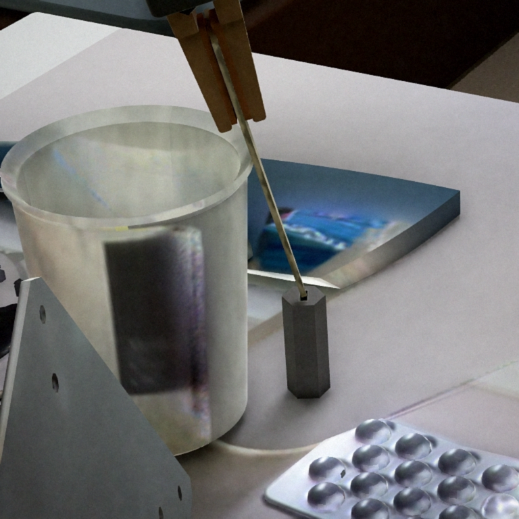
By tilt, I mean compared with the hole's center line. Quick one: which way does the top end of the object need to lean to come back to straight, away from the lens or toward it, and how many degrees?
Away from the lens, 7°
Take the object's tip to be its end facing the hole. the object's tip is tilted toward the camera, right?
no
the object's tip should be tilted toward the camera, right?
yes
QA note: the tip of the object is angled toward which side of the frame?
Right
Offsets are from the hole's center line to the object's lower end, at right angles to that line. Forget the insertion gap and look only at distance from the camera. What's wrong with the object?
Too close to the camera.
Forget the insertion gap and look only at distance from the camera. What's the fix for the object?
Move it away from the camera.
